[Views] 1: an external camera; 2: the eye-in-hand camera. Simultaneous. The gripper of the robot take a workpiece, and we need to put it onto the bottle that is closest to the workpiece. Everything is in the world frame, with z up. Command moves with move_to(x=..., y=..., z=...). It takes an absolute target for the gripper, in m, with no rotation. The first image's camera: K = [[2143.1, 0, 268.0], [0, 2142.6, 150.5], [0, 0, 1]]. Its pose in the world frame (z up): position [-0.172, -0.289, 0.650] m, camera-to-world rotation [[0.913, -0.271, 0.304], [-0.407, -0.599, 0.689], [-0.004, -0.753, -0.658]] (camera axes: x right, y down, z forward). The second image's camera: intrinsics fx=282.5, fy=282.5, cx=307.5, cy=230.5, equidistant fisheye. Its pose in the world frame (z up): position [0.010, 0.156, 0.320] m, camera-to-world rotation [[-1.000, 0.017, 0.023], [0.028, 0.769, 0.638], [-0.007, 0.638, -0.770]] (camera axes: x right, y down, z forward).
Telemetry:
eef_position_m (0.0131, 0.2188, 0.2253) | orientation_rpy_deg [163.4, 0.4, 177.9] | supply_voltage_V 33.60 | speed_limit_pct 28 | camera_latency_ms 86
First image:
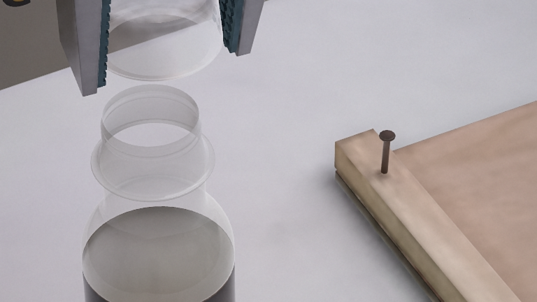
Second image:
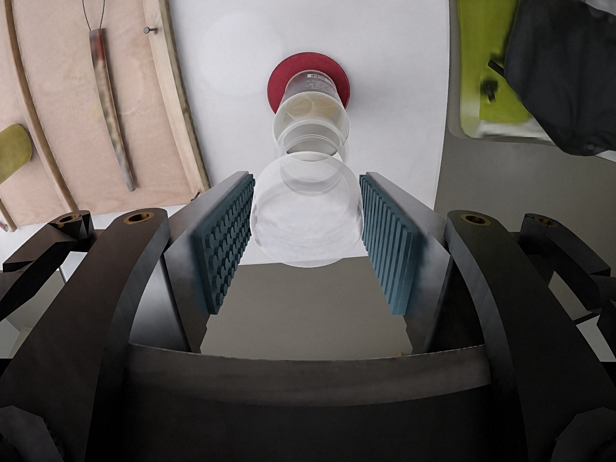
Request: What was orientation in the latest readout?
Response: [163.4, 0.4, 177.9]
